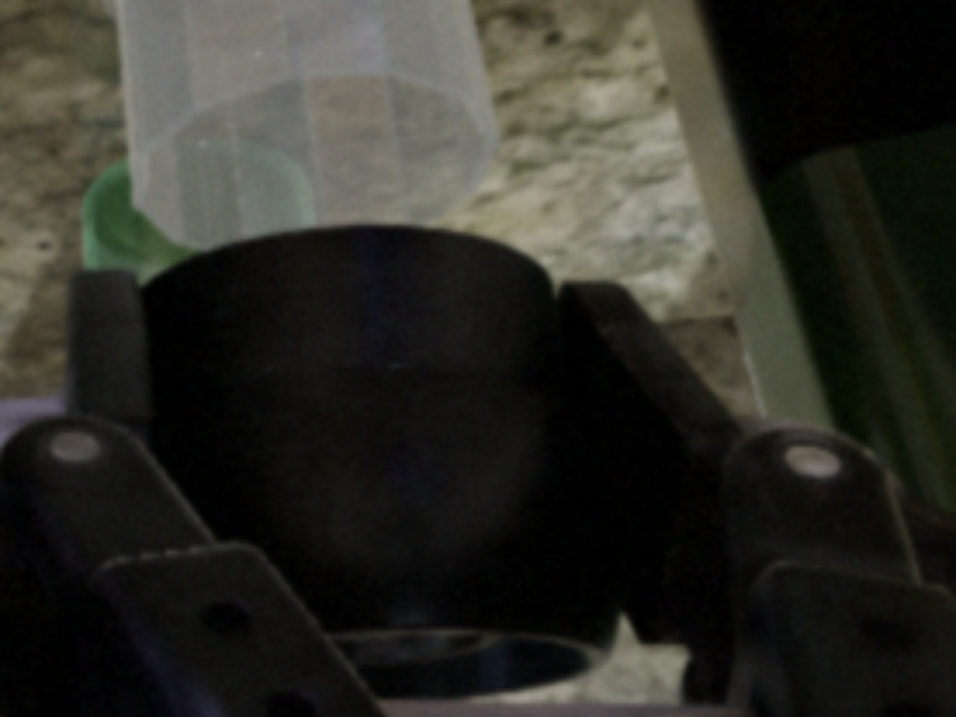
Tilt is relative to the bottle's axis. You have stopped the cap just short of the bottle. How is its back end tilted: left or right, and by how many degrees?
Left, 3°

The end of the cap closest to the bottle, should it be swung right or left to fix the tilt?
It should be swung left.

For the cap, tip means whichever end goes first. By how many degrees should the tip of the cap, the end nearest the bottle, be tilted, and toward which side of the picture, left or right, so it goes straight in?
3° to the left

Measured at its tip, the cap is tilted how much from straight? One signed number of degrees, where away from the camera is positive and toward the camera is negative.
-4°

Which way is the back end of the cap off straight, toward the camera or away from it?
Away from the camera, by 4°.

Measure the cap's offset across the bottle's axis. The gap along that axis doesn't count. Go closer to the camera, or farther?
Closer.
